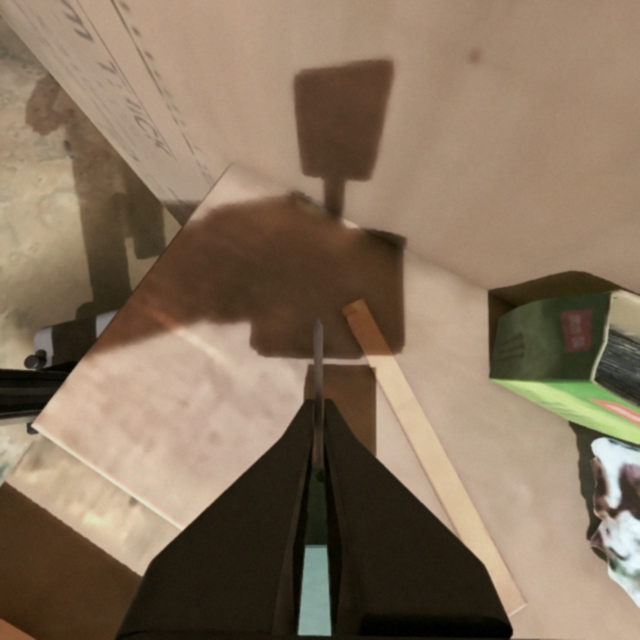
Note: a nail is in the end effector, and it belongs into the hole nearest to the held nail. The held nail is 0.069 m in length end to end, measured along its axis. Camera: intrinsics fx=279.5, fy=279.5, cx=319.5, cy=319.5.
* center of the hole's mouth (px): (323, 476)
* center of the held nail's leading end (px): (318, 463)
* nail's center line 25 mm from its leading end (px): (318, 417)
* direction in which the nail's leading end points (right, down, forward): [0.00, 0.94, 0.35]
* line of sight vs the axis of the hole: 48°
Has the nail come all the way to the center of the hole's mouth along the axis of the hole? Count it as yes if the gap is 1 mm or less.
no
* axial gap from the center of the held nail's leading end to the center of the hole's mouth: 11.5 mm
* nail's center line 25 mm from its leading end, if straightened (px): (319, 412)
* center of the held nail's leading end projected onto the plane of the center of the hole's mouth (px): (317, 486)
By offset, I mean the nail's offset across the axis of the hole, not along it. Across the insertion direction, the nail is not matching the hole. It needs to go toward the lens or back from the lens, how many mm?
Back from the lens, 5.7 mm.
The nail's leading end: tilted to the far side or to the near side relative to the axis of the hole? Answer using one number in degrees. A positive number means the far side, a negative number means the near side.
8
